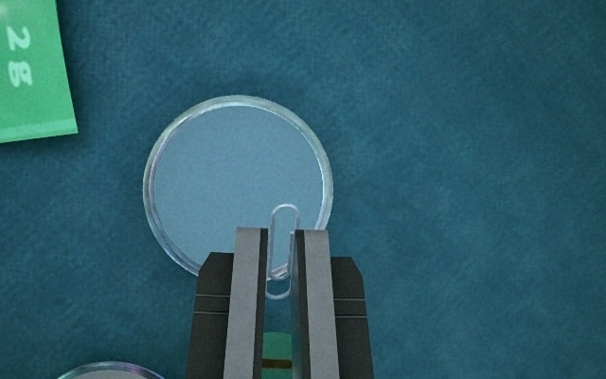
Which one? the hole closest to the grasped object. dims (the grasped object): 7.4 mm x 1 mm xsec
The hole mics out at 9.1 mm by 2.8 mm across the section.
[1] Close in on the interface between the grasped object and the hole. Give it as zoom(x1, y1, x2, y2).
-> zoom(140, 89, 430, 379)
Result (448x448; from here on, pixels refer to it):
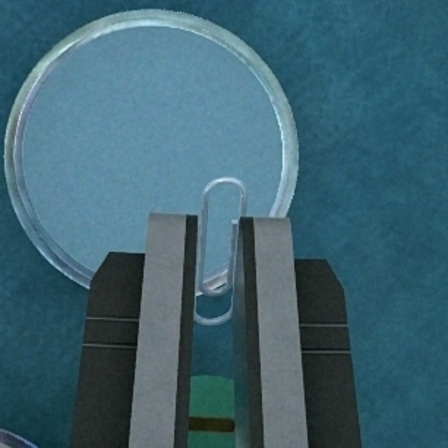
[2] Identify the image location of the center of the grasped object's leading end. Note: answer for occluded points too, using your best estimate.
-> [212, 324]
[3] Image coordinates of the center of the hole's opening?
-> [208, 424]
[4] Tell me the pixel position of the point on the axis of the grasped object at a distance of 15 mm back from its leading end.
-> [217, 249]
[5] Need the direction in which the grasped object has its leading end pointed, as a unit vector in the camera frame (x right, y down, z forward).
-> [-0.07, 0.80, 0.60]
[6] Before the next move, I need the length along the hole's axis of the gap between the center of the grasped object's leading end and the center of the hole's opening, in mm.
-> 27.6
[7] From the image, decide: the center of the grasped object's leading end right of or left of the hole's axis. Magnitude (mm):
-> 0.6 mm left
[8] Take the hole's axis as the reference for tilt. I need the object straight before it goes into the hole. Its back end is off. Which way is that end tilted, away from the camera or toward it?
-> Toward the camera.
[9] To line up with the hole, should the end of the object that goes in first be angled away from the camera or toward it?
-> toward
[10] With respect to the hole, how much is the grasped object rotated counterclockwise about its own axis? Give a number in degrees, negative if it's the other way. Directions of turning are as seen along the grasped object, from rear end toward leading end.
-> 10
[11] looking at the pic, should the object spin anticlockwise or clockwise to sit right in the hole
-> clockwise
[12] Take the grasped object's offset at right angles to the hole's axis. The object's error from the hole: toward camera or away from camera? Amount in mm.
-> Toward camera, 5.2 mm.
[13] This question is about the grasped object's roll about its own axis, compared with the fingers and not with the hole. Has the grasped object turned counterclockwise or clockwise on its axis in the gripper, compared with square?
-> Counterclockwise
